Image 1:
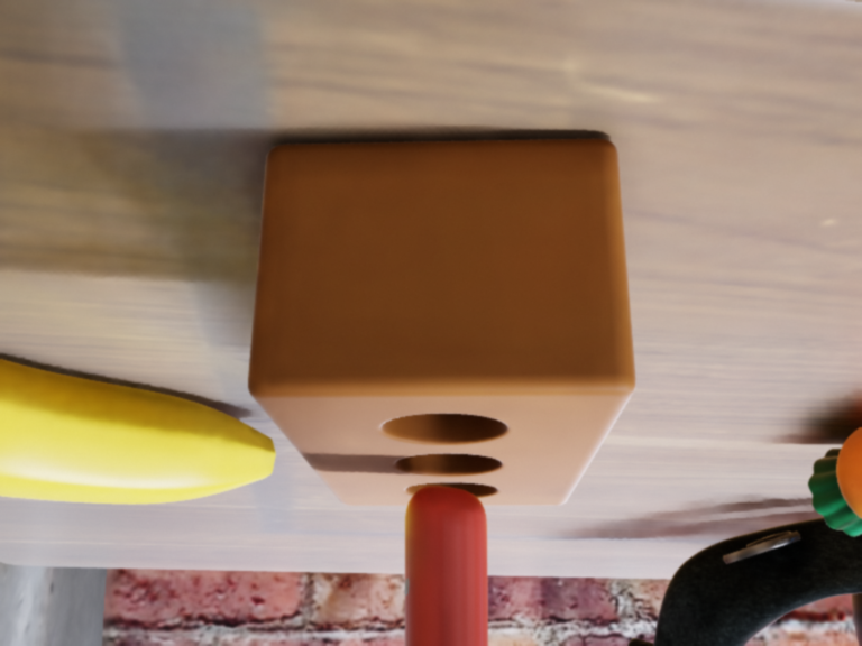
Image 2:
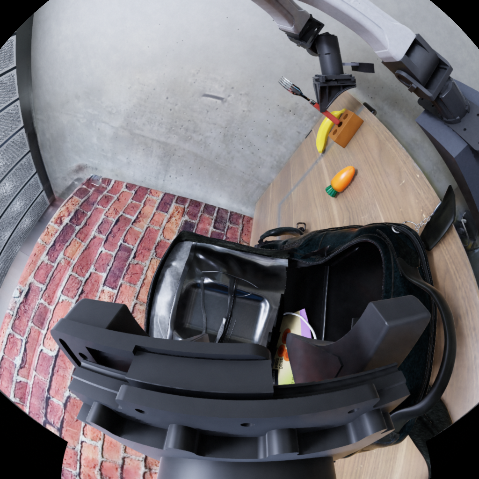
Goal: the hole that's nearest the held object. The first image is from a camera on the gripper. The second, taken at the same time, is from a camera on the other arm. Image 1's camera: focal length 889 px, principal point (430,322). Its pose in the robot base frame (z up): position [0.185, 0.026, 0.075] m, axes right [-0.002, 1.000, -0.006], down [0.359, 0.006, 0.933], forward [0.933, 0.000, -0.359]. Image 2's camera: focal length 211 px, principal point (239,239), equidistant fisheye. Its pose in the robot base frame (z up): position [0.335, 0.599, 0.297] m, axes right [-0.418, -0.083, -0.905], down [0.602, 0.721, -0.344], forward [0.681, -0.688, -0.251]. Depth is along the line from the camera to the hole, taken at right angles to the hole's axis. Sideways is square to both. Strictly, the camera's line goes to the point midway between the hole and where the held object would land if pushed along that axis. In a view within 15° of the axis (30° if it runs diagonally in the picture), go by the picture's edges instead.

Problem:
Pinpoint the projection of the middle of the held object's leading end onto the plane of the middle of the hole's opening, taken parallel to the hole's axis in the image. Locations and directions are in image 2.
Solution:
(340,124)

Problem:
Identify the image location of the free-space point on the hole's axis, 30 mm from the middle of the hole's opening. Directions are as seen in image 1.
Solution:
(448,633)

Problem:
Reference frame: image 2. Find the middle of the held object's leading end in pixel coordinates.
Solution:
(338,123)

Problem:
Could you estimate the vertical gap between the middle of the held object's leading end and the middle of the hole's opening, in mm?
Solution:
5

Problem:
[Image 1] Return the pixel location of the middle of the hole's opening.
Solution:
(448,464)

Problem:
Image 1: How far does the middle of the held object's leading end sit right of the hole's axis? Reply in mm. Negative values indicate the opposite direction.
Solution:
0

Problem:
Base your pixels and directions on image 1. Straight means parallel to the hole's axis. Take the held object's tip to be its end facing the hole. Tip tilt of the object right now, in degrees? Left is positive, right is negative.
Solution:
-4°

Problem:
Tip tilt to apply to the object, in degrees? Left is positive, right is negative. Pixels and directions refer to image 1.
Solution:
+4°

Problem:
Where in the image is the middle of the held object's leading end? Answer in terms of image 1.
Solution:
(445,489)

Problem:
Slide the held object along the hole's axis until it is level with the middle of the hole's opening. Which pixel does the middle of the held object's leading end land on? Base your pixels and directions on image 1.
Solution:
(445,465)

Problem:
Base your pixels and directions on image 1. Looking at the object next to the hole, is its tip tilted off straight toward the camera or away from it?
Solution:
Its tip is tilted off away from the camera.

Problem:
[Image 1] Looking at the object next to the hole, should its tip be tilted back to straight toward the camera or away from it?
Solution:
Its tip should be tilted back toward the camera.

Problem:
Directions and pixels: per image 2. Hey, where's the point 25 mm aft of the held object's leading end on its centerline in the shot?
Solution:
(332,117)

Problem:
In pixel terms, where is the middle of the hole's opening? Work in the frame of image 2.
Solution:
(340,124)

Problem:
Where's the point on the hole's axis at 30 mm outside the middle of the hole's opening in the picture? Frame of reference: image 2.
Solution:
(331,118)

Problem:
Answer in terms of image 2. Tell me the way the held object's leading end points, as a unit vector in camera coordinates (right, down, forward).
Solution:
[0.85, 0.45, 0.26]

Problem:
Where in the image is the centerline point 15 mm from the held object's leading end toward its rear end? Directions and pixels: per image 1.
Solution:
(439,570)

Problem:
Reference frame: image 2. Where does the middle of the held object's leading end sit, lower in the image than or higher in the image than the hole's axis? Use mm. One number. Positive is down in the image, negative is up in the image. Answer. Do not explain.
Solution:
0

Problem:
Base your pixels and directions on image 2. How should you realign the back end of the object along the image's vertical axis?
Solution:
Tilt it down
